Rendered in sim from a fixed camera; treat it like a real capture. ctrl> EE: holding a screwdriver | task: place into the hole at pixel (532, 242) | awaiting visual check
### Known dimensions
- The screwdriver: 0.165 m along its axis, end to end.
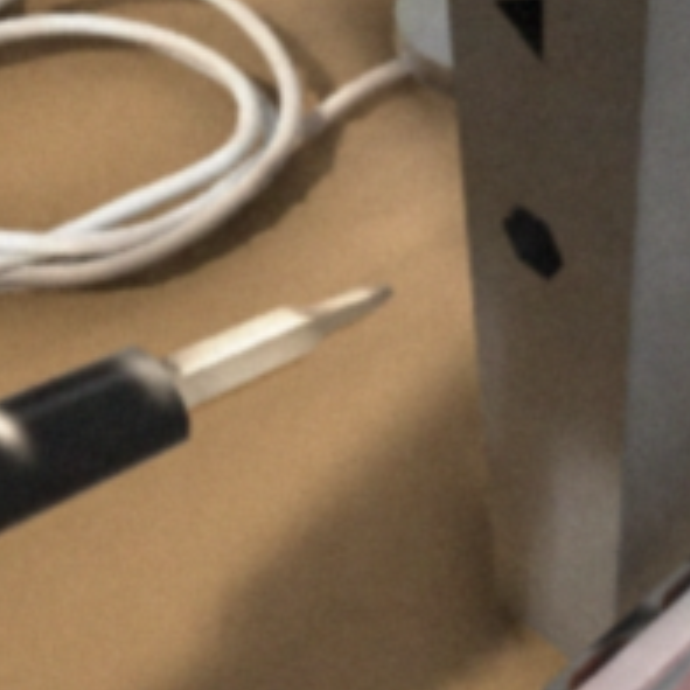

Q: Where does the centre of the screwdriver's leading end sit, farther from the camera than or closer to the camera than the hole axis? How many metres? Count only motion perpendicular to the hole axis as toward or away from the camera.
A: 0.0068 m farther

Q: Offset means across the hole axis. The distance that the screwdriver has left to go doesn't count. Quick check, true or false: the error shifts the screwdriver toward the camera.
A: False

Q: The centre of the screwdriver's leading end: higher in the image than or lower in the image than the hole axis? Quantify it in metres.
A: 0.0028 m higher

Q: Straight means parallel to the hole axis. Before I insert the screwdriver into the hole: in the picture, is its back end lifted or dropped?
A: Lifted

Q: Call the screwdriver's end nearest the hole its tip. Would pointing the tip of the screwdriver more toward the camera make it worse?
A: No
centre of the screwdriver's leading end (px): (389, 290)
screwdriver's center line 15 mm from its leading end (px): (205, 373)

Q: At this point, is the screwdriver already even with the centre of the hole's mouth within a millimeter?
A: no
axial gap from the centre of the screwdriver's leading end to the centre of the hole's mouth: 0.0086 m
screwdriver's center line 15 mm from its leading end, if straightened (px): (212, 403)
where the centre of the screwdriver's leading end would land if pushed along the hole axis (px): (475, 235)
